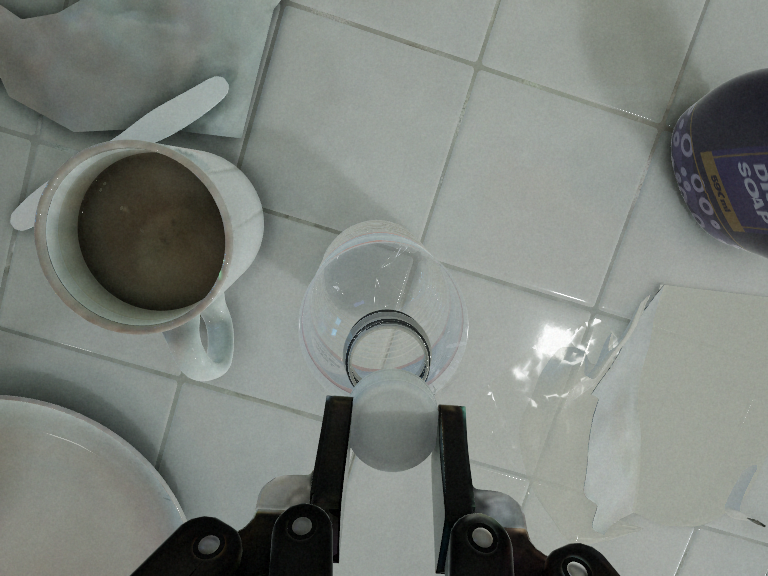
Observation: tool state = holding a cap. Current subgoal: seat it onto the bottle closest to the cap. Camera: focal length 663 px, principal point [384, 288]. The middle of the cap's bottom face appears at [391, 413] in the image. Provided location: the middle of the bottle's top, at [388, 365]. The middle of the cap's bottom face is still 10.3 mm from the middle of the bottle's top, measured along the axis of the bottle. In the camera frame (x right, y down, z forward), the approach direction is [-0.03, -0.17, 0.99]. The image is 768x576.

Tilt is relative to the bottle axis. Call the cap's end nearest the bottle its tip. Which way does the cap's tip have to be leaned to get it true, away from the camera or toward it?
Toward
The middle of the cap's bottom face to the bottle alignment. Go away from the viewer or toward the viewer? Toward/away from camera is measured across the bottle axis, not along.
toward
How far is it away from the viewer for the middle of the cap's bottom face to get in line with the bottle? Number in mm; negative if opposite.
-11.0
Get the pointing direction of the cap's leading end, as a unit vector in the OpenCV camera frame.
[-0.01, -0.10, 0.99]
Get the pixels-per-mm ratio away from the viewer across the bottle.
3.3
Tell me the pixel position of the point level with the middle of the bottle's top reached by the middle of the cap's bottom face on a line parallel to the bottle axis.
[390, 400]
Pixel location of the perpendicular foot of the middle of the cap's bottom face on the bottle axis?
[390, 375]
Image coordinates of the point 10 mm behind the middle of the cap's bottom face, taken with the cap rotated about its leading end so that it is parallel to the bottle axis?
[393, 426]
